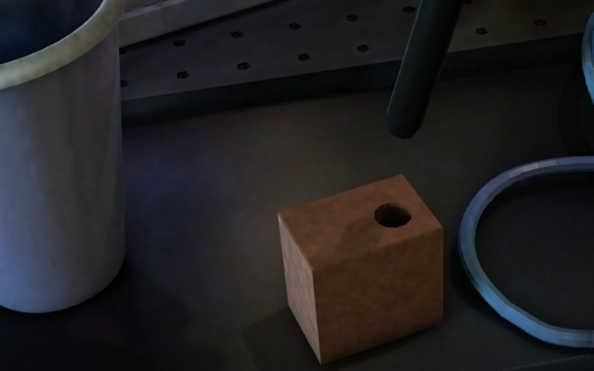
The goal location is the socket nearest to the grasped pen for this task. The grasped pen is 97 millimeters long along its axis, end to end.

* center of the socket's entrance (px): (392, 215)
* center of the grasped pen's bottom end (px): (401, 128)
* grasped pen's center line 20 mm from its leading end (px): (418, 75)
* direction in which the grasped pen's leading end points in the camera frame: [-0.17, 0.69, 0.70]
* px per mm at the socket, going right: 3.3
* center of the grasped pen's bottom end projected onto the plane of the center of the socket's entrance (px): (403, 207)

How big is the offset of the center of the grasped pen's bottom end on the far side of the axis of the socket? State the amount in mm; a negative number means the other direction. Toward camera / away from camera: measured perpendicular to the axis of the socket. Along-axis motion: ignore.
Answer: 3

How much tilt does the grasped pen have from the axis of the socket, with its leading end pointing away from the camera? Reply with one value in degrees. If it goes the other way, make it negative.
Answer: 5

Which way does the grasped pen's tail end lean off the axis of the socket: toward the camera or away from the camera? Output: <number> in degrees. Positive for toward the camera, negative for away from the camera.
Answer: 5

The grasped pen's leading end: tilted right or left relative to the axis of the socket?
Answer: left
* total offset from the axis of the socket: 5 mm
